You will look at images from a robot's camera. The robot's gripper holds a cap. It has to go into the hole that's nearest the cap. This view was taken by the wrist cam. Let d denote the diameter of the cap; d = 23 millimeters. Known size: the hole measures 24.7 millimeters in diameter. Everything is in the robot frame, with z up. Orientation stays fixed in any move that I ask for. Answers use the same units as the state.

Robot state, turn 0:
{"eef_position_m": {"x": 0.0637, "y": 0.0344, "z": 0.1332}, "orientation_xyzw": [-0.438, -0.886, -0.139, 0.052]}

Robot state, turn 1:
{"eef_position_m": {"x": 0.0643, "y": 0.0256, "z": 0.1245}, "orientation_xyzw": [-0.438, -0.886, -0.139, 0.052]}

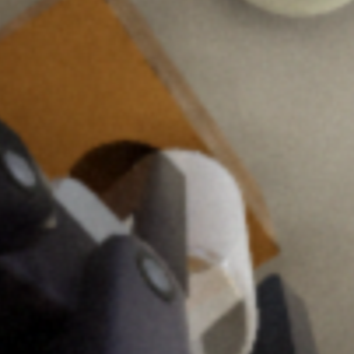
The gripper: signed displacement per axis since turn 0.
{"x": 0.0006, "y": -0.0088, "z": -0.0087}
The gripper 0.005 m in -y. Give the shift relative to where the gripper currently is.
{"x": 0.0000, "y": -0.0050, "z": 0.0000}
